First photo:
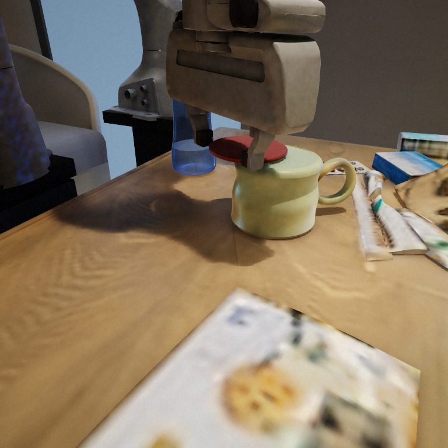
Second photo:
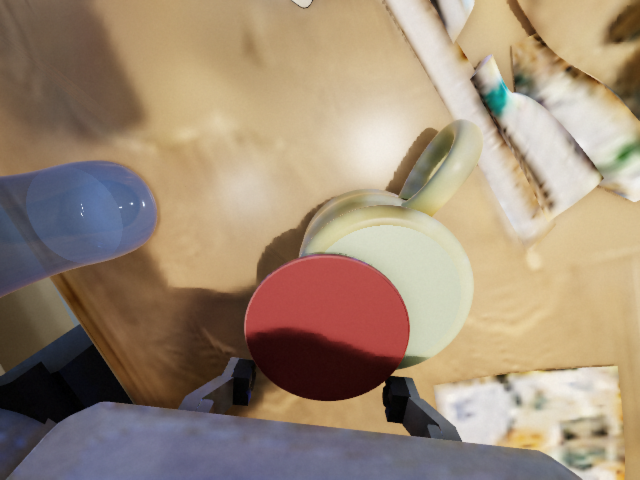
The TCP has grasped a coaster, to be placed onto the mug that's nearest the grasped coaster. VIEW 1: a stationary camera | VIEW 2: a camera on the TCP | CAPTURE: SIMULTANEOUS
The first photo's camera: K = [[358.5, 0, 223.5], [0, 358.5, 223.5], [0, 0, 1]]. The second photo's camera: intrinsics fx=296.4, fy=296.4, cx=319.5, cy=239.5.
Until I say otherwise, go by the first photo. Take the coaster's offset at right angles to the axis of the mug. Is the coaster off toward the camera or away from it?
away

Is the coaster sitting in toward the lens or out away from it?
out

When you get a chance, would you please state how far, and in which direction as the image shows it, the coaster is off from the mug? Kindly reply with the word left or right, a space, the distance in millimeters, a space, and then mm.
left 34.7 mm

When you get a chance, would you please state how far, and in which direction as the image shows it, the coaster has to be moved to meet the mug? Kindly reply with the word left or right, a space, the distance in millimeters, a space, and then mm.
right 34.7 mm
